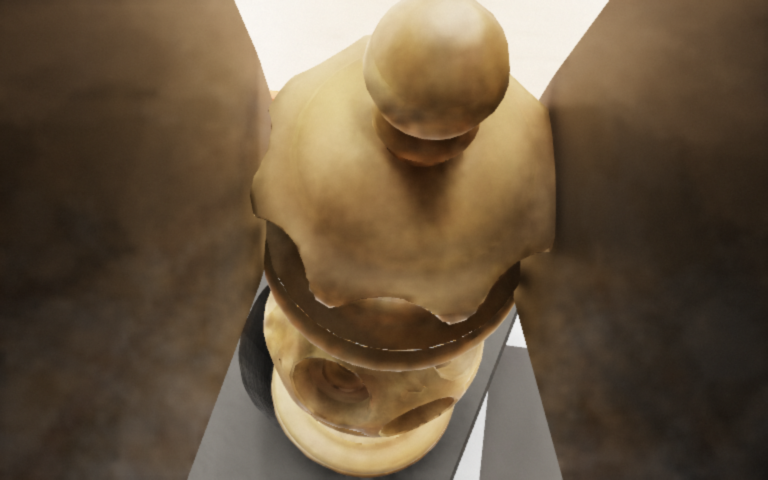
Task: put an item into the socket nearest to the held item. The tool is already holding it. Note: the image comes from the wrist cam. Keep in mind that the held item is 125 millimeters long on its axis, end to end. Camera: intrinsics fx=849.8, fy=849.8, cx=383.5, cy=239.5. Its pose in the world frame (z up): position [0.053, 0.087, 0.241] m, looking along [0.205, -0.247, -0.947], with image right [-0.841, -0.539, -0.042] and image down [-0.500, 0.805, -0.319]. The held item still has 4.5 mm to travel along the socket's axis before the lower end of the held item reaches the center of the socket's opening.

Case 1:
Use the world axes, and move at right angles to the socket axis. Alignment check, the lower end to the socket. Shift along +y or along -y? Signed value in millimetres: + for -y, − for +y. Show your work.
Move right ≈ -6.2 mm, along [-0.84, -0.54, 0.00]
Move down in the image ≈ -8.3 mm, along [-0.54, 0.84, 0.00]
y: -6.2 × -0.54 + -8.3 × 0.84 = -3.6 mm
Answer: +3.6
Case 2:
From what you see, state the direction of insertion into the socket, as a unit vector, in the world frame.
[0.00, 0.00, -1.00]
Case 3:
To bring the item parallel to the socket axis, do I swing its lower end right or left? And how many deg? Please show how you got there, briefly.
Lower end at (364, 382)
50 mm back along its center line: (371, 323)
If it were straight, that would be at (342, 327)
The difference has a component of 28.5 px right
At about 6.93 px/mm, that's 28.5 / 6.93 = 4.1 mm
Its top leans asin(4.1 / 50) = 5° that way, so its lower end points left
Answer: 5 degrees right
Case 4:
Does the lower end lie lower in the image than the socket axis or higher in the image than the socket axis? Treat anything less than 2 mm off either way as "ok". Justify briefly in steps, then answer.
Lower end at (364, 382), socket at (336, 346)
Gap along the axis ≈ 4.5 mm
Pushed straight in, it lands at (365, 386)
Its miss has a component of 39.8 px down in the image
Scale that way ≈ 4.82 px/mm
Offset = 39.8 / 4.82 = 8.3 mm
Answer: lower
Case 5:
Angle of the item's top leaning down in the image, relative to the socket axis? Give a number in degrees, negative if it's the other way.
-1
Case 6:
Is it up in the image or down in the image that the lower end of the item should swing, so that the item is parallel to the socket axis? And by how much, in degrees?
1 degree up
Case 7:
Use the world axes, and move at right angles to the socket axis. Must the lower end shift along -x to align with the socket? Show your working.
Move right ≈ -6.2 mm, along [-0.84, -0.54, 0.00]
Move down in the image ≈ -8.3 mm, along [-0.54, 0.84, 0.00]
x: -6.2 × -0.84 + -8.3 × -0.54 = 9.7 mm
Answer: no
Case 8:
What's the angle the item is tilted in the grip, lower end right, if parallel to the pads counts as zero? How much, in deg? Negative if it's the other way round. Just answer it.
0
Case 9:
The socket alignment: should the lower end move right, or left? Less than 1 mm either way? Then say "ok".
left
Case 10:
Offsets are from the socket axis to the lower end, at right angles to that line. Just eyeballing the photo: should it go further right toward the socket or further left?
It should go further left.
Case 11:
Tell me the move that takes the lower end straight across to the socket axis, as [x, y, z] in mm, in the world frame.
[9.7, -3.6, 0.0]
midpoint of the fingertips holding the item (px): (387, 170)
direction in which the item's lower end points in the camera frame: [-0.04, 0.33, 0.94]
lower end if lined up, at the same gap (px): (334, 342)
